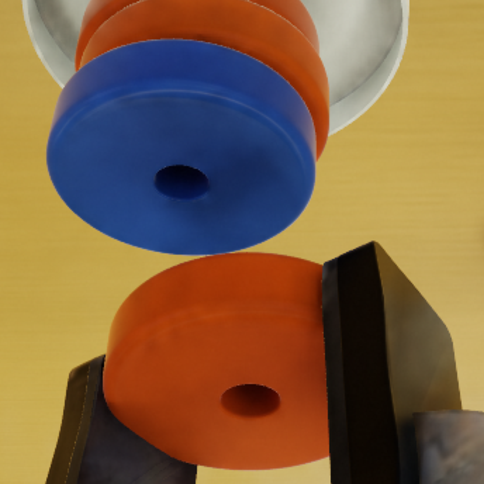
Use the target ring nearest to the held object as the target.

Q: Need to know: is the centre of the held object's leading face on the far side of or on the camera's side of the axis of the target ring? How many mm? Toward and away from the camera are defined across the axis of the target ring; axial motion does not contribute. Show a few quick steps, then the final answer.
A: Leading end at (251, 340), target ring at (181, 184)
Gap along the axis ≈ 19.8 mm
Pushed straight on, it lands at (256, 223)
Its miss has a component of 33.2 px away from the camera
Scale that way ≈ 4.31 px/mm
Offset = 33.2 / 4.31 = 7.7 mm
Final answer: far side, 7.7 mm
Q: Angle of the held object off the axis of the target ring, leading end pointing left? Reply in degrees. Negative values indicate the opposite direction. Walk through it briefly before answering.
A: Leading end at (251, 340)
10 mm back along its center line: (250, 403)
If it were straight, that would be at (248, 407)
The difference has a component of 1.2 px right
At about 7.82 px/mm, that's 1.2 / 7.82 = 0.2 mm
Its back end leans asin(0.2 / 10) = 1° that way, so its leading end points left
Final answer: +1
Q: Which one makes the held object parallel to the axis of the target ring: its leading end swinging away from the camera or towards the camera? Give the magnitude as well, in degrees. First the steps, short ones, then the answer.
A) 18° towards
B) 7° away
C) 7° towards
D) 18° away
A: If it were straight, the held object would be seen about 60° from end-on
It's seen about 53° from end-on
Its back end leans 60 - 53 = 7° towards the camera, so its leading end points away from the camera
Final answer: C
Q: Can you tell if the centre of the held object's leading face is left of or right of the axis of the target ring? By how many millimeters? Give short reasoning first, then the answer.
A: Leading end at (251, 340), target ring at (181, 184)
Gap along the axis ≈ 19.8 mm
Pushed straight on, it lands at (256, 223)
Its miss has a component of 76.8 px right
Scale that way ≈ 7.01 px/mm
Offset = 76.8 / 7.01 = 11.0 mm
Final answer: right, 11.0 mm
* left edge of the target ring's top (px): (45, 173)
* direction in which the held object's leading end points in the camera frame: [-0.03, -0.73, 0.68]
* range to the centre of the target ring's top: 13.1 cm
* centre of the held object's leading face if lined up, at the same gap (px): (169, 304)
